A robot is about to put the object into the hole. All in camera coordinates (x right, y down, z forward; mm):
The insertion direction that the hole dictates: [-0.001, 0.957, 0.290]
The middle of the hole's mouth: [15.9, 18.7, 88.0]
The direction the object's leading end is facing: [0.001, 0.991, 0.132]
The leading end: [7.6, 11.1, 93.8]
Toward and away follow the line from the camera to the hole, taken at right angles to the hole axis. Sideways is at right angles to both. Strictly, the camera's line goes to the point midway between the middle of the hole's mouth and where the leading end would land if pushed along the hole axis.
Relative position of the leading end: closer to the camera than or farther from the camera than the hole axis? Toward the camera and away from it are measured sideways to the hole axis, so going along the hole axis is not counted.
Farther
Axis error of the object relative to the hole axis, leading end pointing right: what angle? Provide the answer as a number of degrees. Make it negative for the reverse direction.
+1
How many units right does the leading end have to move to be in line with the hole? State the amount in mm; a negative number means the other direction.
+9.3
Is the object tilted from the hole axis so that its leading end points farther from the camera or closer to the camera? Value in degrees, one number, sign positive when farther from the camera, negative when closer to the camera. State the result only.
-9
